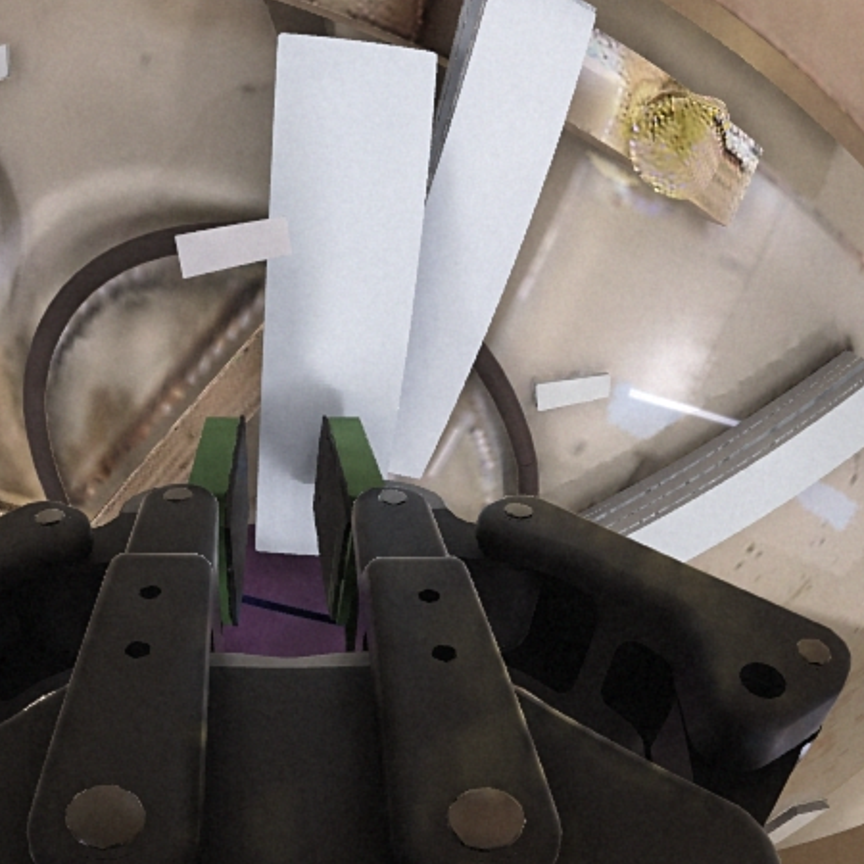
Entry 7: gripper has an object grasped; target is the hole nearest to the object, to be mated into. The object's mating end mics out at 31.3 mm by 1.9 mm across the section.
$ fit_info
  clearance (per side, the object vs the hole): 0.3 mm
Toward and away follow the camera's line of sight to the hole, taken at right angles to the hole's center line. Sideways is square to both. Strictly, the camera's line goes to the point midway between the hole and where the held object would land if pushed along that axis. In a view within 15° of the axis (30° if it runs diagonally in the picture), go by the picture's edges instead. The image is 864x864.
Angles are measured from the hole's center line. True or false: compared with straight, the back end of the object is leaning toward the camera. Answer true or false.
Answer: false
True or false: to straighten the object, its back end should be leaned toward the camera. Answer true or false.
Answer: true
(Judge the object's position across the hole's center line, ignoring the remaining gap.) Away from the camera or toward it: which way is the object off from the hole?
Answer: away
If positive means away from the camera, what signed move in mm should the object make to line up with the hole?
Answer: -14.0 mm
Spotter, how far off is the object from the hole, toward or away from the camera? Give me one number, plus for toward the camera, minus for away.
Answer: -14.0 mm
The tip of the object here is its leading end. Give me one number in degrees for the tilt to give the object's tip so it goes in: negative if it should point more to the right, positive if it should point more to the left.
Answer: +16°
